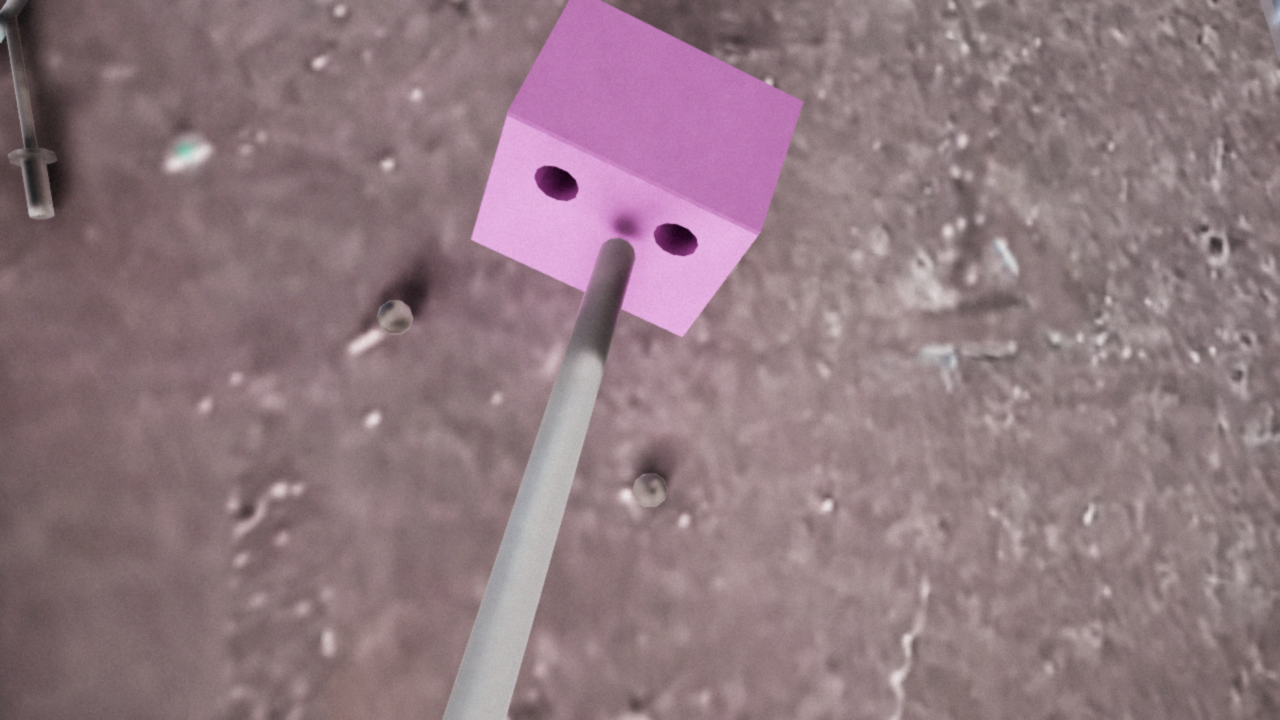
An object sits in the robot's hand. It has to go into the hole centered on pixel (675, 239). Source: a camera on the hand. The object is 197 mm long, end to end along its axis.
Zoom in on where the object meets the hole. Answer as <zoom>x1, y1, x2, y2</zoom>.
<zoom>410, 140, 750, 480</zoom>
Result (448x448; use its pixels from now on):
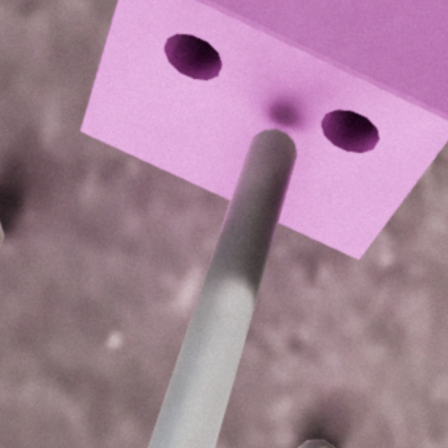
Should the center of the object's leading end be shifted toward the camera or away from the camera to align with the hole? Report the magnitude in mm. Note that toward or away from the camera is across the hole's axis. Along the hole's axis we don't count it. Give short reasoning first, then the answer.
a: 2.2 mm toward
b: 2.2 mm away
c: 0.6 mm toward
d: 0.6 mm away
Leading end at (275,141), hole at (350,131)
Gap along the axis ≈ 3.3 mm
Pushed straight in, it lands at (285,118)
Its miss has a component of 12.3 px away from the camera
Scale that way ≈ 5.71 px/mm
Offset = 12.3 / 5.71 = 2.2 mm
=> a
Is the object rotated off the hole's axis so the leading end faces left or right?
left
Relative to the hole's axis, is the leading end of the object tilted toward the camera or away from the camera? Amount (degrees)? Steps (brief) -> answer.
If it were straight, the object would be seen about 53° from end-on
It's seen about 42° from end-on
Its back end leans 53 - 42 = 11° toward the camera, so its leading end points away from the camera
=> away, 11°
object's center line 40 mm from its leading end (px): (185,438)
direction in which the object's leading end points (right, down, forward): [0.18, -0.72, 0.67]
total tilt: 12°
